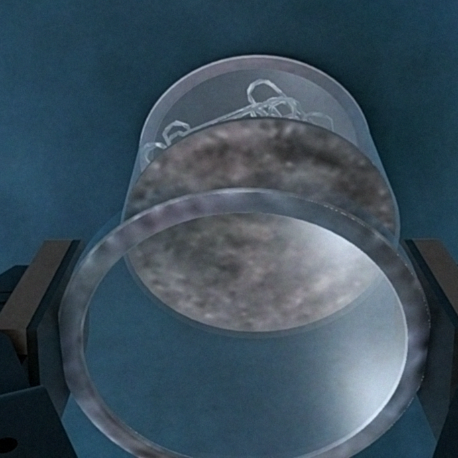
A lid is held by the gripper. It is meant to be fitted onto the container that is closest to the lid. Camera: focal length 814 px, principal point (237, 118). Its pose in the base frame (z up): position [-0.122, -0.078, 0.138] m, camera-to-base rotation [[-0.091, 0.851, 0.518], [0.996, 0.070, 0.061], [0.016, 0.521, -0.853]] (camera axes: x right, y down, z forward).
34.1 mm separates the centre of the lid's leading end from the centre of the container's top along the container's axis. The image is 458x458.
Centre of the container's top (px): (259, 234)
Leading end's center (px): (243, 327)
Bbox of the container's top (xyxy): [120, 115, 399, 334]
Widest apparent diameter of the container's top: 280 px
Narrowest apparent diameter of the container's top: 218 px
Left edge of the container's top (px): (120, 240)
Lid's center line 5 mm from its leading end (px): (243, 347)
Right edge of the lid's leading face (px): (422, 320)
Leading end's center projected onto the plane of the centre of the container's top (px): (240, 203)
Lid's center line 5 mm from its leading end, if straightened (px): (244, 349)

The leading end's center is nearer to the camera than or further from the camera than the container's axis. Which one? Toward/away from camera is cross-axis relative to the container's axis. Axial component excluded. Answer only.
Nearer

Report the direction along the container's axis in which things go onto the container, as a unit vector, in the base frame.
[0.00, 0.00, -1.00]

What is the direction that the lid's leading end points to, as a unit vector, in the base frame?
[0.10, 0.03, -0.99]

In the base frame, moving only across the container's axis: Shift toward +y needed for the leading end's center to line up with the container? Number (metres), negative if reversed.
0.005

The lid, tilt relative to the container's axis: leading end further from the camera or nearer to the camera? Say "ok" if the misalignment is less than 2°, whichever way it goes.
Further

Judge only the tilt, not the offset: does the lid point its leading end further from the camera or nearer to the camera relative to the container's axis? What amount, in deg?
6° further

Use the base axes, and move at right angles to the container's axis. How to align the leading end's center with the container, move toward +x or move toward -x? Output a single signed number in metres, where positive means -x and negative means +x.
-0.008
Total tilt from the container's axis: 6°
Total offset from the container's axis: 0.009 m
